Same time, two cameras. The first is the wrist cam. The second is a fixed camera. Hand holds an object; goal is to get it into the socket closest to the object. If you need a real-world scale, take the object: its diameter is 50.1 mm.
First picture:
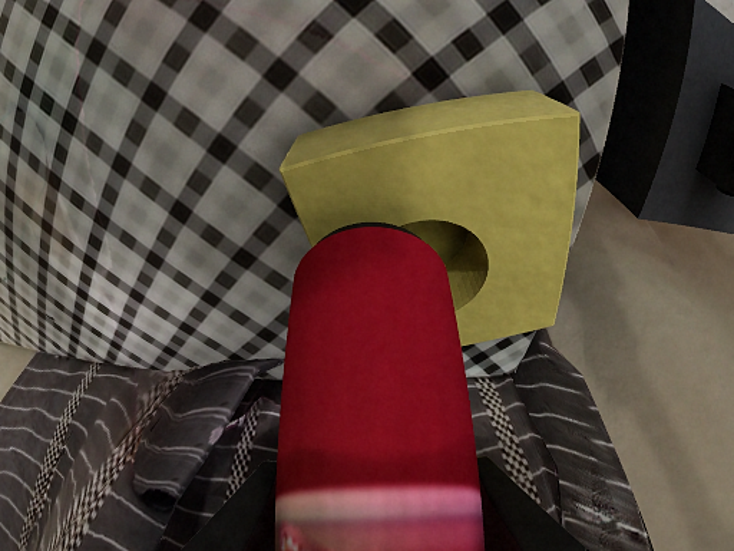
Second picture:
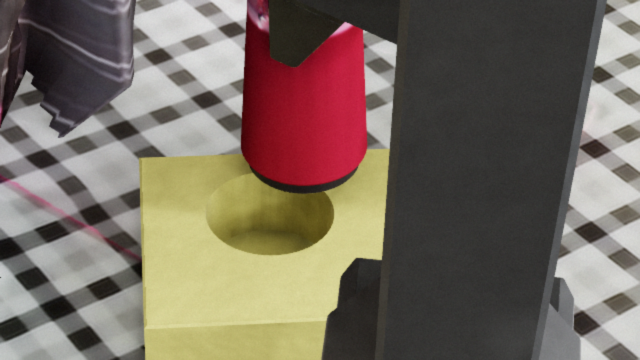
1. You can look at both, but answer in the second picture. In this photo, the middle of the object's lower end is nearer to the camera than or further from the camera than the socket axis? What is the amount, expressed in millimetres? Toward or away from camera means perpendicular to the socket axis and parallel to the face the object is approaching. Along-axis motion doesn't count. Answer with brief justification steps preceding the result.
The second picture: leading end at (303, 159), socket at (269, 212)
The first picture: leading end at (370, 276), socket at (425, 276)
Let g be the gap along the axis, d the offset away from the second picture's camera, and s the offset to the right in the second picture
s ≈ 13.0 mm
In the second picture it looks 21.4 mm out along the axis: 0.76 g + 0.65 d - 0.01 s = 21.4
In the first picture it looks -18.2 mm across the axis (right is positive): -0.99 d + 0.13 s = -18.2
Solving: g = 11.1 mm, d = 20.1 mm
=> Further, 20.1 mm
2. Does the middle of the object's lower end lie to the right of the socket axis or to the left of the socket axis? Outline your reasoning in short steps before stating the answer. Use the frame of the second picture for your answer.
Leading end at (303, 159), socket at (269, 212)
Gap along the axis ≈ 11.2 mm
Pushed straight in, it lands at (303, 181)
Its miss has a component of 32.4 px to the right
Scale that way ≈ 2.5 px/mm
Offset = 32.4 / 2.5 = 13.0 mm
=> Right
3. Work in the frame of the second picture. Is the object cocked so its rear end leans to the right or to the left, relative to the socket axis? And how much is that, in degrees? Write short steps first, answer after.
Leading end at (303, 159)
30 mm back along its center line: (304, 99)
If it were straight, that would be at (306, 99)
The difference has a component of 1.9 px to the left
At about 2.57 px/mm, that's 1.9 / 2.57 = 0.7 mm
Its rear end leans asin(0.7 / 30) = 1° that way, so its leading end points to the right
=> Left, 1°
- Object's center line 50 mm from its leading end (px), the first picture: (375, 413)
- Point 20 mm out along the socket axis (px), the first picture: (433, 314)
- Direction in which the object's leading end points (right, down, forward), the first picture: [-0.02, -0.67, 0.75]
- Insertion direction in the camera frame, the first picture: [-0.01, -0.65, 0.76]
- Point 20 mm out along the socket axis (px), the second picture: (270, 173)
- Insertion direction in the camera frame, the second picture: [-0.03, 0.77, 0.63]
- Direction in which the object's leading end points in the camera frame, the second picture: [-0.01, 0.77, 0.64]
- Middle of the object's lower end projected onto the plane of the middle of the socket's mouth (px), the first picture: (370, 256)
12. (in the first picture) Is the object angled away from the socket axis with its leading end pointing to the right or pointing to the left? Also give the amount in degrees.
0°
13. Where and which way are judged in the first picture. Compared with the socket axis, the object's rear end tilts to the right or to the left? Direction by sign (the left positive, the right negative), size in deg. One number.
0
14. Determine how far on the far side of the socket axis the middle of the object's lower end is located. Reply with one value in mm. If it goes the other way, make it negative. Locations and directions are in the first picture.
-13.2
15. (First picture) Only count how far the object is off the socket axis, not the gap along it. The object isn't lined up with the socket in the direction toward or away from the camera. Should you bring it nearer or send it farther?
Farther
